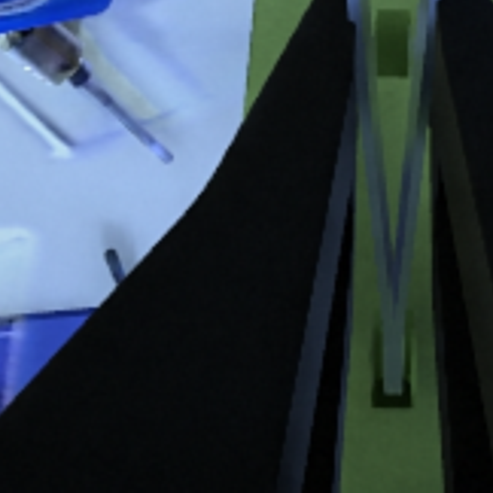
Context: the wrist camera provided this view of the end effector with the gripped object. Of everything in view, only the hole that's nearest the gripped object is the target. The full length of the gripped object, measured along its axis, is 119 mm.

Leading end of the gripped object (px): (393, 370)
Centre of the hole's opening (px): (393, 357)
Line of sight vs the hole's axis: 18.6°
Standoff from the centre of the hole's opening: 1 mm
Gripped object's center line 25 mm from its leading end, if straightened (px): (395, 275)
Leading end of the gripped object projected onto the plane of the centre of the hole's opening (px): (392, 373)
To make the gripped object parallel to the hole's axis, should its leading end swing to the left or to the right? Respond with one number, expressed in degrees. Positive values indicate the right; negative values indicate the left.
-0.6
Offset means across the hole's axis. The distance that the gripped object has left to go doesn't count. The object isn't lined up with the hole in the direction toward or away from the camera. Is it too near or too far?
Too near
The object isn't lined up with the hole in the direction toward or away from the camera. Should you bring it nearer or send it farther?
Farther
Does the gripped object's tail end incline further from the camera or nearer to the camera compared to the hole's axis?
Further
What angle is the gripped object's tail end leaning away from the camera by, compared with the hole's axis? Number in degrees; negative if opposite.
4.8
